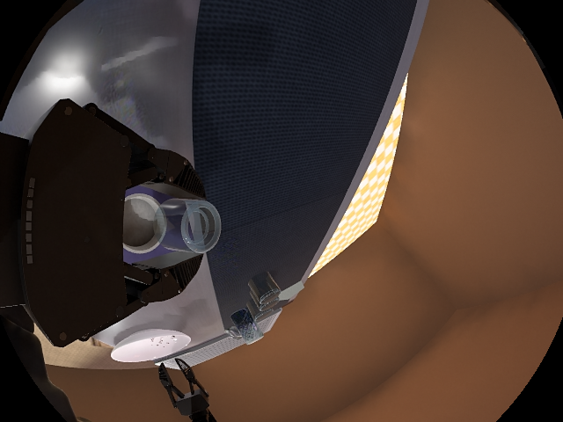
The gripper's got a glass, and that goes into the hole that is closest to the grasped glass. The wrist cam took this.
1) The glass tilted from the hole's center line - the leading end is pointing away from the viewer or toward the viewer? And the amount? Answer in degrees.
toward, 13.2°
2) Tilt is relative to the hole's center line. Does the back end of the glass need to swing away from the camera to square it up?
No
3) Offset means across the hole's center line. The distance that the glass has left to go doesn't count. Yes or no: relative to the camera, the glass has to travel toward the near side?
Yes
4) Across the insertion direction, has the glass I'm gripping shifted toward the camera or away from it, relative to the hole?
It has shifted away from the camera.
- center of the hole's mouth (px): x=140, y=223
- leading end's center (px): x=175, y=224
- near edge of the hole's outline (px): x=115, y=219
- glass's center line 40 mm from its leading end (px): x=201, y=226
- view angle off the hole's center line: 11.3°
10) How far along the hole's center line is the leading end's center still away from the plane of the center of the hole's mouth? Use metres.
Can't tell exactly when looking along the axis: roughly 0.0000 to 0.0130 m. A look from the side would settle it.
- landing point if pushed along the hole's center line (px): x=171, y=223
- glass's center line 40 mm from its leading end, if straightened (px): x=192, y=226
